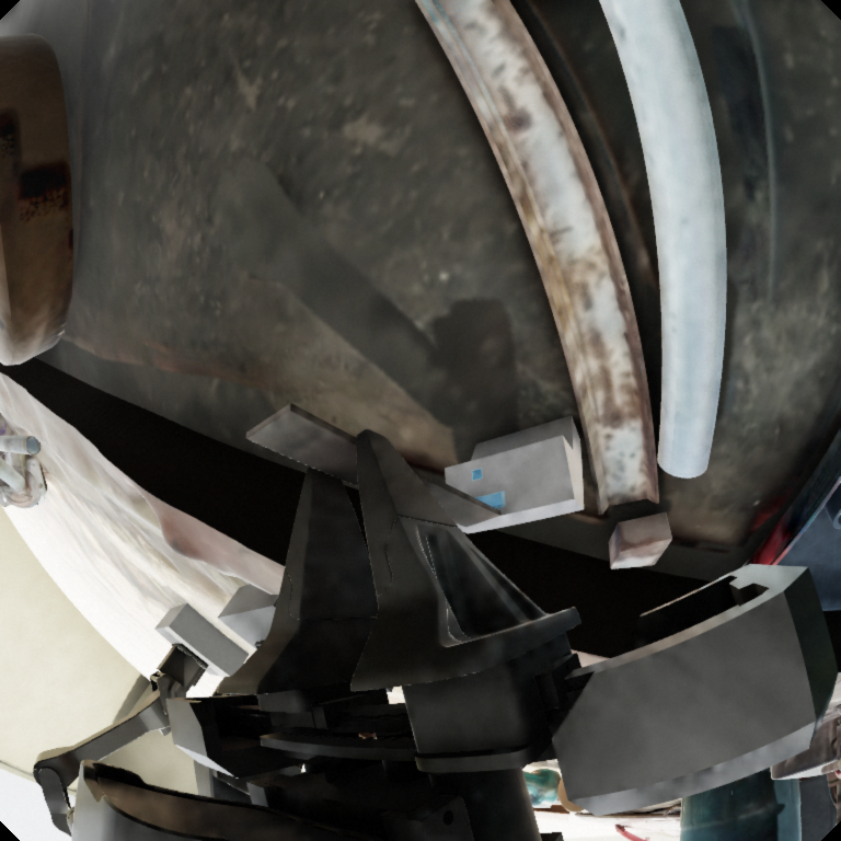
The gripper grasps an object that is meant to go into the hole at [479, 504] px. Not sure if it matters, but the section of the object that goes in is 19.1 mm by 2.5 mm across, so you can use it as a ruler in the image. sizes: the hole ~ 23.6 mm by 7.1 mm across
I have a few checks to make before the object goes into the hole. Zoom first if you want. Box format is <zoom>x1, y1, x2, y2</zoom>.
<zoom>400, 440, 540, 580</zoom>
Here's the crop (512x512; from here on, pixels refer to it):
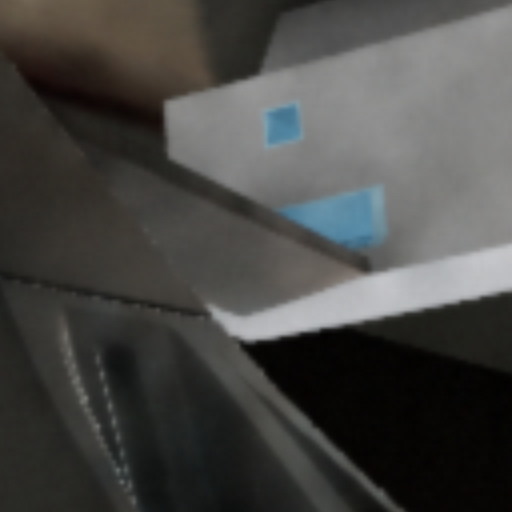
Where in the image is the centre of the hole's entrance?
[291, 234]
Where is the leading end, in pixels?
[307, 291]
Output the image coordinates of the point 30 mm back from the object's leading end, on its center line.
[180, 235]
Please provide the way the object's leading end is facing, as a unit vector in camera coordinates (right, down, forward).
[0.60, 0.40, 0.69]
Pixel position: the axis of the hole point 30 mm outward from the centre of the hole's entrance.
[182, 177]
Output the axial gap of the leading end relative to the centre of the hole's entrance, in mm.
2.8 mm
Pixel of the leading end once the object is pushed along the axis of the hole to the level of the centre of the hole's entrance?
[316, 294]
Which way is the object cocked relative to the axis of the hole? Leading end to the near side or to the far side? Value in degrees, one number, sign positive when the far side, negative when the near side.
-5
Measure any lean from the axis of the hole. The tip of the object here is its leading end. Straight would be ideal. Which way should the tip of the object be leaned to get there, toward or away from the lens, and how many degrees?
Away from the lens, 5°
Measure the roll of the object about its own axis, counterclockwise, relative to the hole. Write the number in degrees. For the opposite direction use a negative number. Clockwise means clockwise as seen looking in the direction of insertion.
8
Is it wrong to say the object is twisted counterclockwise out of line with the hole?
No
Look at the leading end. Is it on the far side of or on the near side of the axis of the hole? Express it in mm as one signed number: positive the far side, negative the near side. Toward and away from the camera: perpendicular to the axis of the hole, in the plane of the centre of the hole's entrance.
-7.4
